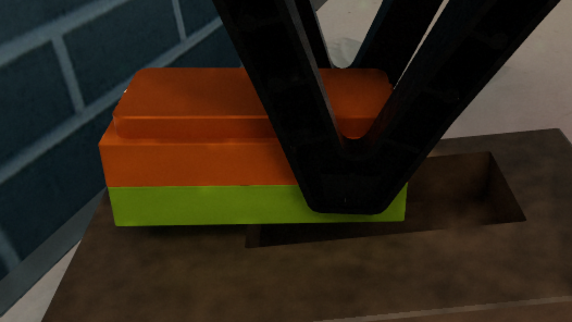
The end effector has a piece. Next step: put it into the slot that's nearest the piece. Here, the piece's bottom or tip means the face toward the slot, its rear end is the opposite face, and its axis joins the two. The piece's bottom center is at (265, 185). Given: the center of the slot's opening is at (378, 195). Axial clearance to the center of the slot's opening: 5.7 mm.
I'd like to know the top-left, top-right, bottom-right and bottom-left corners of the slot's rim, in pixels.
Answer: (253, 173), (490, 151), (527, 221), (244, 248)
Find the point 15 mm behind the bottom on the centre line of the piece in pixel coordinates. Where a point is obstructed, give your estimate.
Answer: (262, 130)
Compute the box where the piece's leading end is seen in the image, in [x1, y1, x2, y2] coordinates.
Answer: [114, 153, 404, 226]
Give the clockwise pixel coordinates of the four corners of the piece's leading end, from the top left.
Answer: (145, 155), (387, 153), (404, 221), (114, 226)
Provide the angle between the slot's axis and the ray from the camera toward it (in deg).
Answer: 55 degrees
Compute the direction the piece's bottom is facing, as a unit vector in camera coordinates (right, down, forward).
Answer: [-0.03, 0.84, 0.54]
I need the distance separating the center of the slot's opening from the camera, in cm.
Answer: 14.7 cm
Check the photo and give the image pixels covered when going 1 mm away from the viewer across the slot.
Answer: 2.3
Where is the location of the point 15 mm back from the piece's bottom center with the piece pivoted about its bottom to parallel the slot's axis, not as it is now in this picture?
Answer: (255, 130)
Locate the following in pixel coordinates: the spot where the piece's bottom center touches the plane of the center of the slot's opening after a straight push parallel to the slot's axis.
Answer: (268, 205)
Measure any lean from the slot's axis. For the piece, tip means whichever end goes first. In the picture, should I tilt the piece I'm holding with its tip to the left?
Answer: No
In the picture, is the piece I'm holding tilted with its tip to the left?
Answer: Yes
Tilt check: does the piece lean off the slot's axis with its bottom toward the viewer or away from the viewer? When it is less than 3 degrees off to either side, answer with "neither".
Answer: neither
